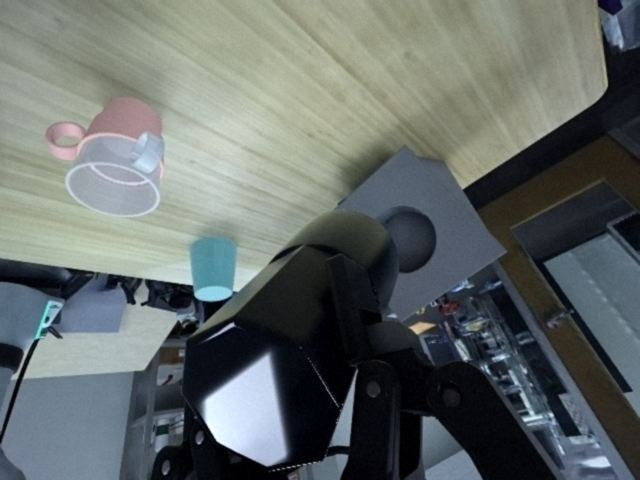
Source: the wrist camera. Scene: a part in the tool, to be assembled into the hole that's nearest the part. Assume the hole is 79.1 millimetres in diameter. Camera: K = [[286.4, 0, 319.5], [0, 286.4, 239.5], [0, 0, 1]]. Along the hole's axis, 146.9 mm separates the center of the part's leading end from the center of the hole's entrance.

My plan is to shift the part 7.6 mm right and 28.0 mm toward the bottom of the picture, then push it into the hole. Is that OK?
No. That move goes the wrong way. Tilt the part's rear end 10° left and 19° toward the top of the picture, pivoting on its leading end. Shift the part 7.6 mm right and 28.0 mm toward the top of the picture. Then guide it straight in.
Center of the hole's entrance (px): [399, 239]
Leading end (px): [343, 262]
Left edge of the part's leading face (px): [294, 265]
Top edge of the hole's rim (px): [399, 206]
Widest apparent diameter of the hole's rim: 69 px
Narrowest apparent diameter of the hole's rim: 67 px
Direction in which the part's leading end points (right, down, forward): [0.29, -0.24, 0.93]
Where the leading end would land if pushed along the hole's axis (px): [393, 263]
